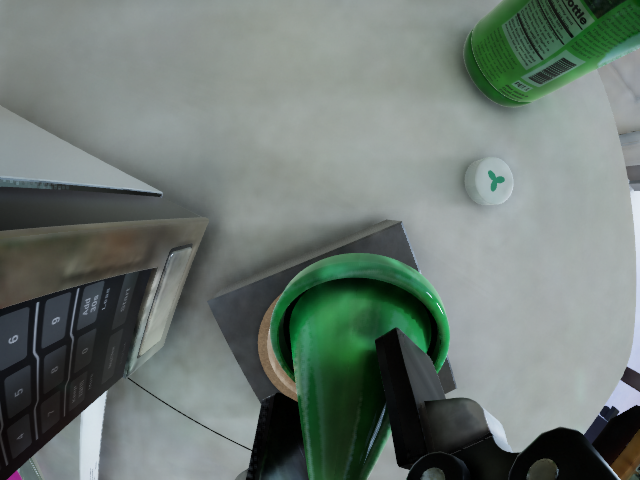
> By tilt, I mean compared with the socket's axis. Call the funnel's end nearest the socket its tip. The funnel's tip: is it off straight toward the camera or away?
Toward, by 13°.
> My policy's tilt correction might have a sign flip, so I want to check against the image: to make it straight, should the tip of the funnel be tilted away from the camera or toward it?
The tip should be tilted away from the camera.
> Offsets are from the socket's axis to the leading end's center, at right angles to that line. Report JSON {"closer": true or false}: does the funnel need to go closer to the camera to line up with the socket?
{"closer": false}
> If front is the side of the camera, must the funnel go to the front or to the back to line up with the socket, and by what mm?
To the back, 21.0 mm.
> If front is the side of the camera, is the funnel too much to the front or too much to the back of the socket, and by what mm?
Too much to the front, 21.0 mm.
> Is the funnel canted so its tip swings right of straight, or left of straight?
Right
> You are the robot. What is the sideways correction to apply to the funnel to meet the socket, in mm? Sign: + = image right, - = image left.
-13.0 mm
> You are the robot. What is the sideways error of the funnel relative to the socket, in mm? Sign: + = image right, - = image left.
+13.0 mm
